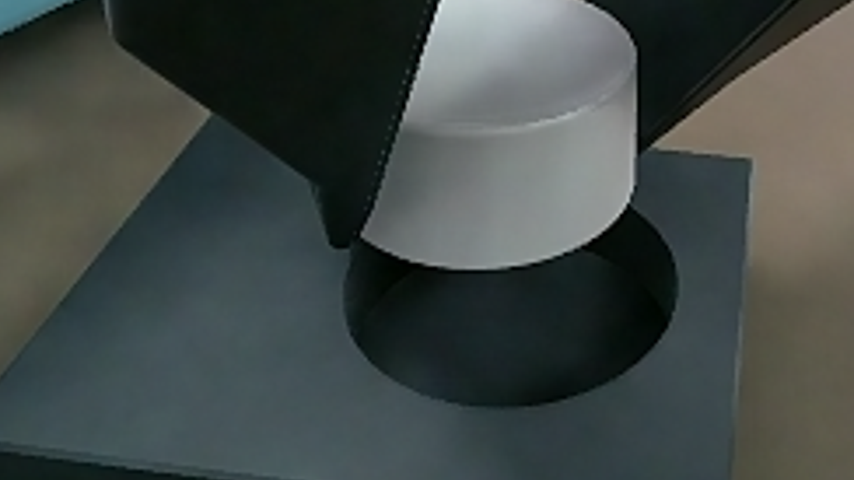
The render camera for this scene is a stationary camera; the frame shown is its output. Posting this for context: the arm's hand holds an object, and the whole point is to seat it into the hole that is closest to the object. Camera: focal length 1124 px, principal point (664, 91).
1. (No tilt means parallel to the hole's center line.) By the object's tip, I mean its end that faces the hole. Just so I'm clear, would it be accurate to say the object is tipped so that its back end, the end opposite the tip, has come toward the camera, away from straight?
No
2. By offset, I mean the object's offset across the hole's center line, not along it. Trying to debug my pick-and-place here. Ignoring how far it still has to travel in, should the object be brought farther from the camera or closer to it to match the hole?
Closer
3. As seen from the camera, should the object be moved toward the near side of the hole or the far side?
near
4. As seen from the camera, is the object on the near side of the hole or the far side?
far
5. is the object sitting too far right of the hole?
no
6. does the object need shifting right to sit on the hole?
yes
